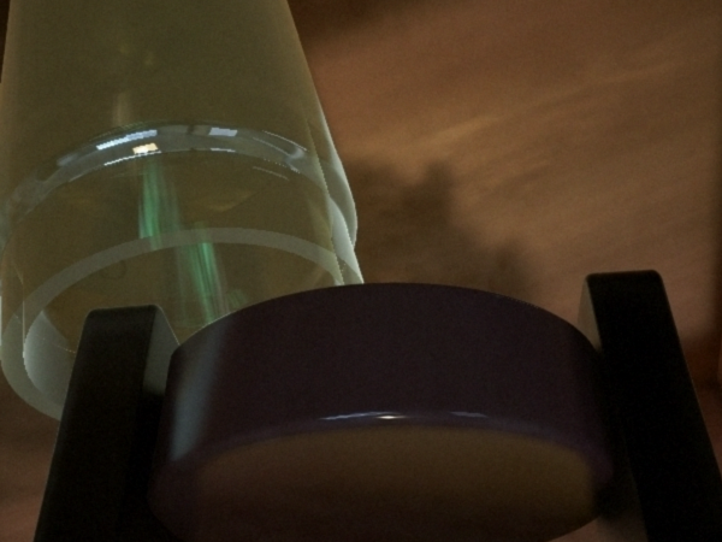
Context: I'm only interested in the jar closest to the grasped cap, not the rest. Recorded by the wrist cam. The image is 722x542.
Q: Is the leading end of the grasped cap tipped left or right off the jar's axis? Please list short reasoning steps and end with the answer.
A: Leading end at [381, 395]
10 mm back along its center line: [385, 491]
If it were straight, that would be at [407, 486]
The difference has a component of 22.4 px left
At about 10.44 px/mm, that's 22.4 / 10.44 = 2.1 mm
Its rear end leans asin(2.1 / 10) = 12° that way, so its leading end points right
So: right

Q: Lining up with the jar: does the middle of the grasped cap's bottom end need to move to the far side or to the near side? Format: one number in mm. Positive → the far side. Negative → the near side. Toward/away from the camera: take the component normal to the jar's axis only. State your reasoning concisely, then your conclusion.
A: Leading end at [381, 395], jar at [196, 347]
Gap along the axis ≈ 10.9 mm
Pushed straight on, it lands at [357, 309]
Its miss has a component of 2.6 px to the near side
Scale that way ≈ 5.07 px/mm
Offset = 2.6 / 5.07 = 0.5 mm
So: 0.5

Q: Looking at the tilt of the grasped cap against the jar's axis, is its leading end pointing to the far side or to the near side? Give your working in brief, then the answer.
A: If it were straight, the grasped cap would be seen about 63° from end-on
It's seen about 66° from end-on
Its rear end leans 66 - 63 = 3° to the far side, so its leading end points to the near side
So: near side

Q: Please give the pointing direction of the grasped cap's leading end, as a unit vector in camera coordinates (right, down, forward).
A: [-0.04, -0.83, 0.56]

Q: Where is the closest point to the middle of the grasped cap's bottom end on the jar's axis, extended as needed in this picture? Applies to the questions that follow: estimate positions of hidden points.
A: [209, 438]
